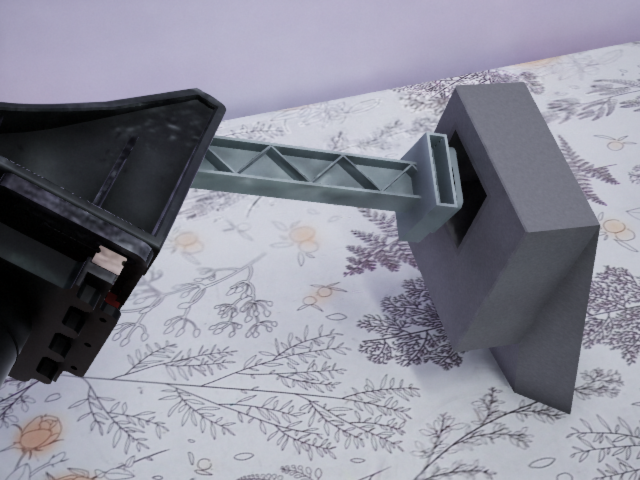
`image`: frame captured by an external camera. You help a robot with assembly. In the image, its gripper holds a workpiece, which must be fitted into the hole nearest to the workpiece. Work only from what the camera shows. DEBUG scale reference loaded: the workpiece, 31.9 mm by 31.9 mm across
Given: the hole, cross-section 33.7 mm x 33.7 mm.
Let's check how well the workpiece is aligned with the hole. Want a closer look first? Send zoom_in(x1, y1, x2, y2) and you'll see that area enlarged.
zoom_in(180, 0, 540, 360)
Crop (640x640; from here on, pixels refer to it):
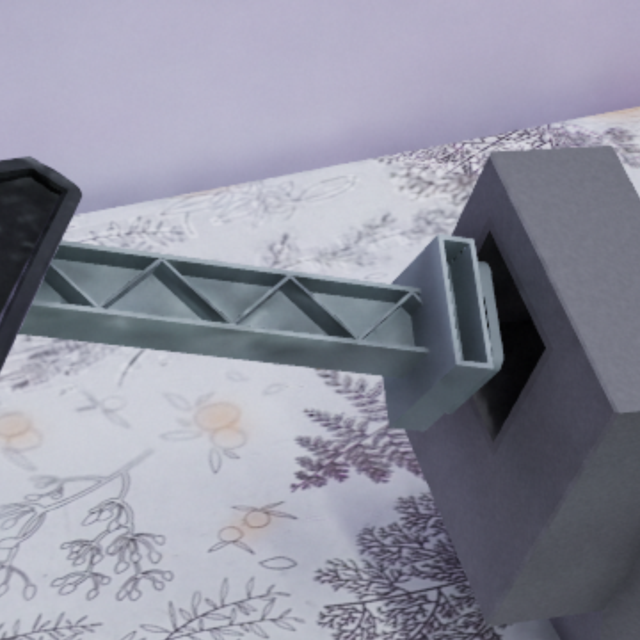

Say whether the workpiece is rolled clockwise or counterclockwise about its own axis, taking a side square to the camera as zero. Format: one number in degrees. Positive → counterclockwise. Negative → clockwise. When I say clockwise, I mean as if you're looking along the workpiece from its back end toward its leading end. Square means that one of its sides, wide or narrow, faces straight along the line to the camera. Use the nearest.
30

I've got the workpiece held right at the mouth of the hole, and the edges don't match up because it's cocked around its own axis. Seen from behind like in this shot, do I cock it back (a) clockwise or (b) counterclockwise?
b

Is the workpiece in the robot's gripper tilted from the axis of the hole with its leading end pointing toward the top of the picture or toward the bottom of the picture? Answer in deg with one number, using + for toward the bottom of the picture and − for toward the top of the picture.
11

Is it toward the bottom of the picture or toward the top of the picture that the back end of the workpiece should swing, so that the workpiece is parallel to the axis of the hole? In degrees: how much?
11° down

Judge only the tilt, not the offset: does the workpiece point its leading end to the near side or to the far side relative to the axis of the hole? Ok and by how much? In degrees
1° to the far side

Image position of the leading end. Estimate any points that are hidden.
(468, 338)

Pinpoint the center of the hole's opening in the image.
(491, 337)

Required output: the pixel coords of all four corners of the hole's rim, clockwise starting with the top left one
(489, 230), (545, 348), (493, 442), (441, 327)

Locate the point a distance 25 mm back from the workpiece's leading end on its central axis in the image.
(367, 326)

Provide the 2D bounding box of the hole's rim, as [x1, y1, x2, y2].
[441, 230, 545, 442]

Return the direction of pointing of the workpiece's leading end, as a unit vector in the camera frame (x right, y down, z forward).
[0.91, 0.09, 0.39]

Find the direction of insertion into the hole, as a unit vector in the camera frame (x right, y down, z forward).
[0.92, -0.09, 0.38]

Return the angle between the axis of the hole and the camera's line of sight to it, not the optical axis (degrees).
61

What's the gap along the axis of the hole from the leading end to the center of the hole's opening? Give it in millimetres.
5.8 mm

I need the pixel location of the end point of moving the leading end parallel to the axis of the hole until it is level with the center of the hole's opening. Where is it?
(491, 336)
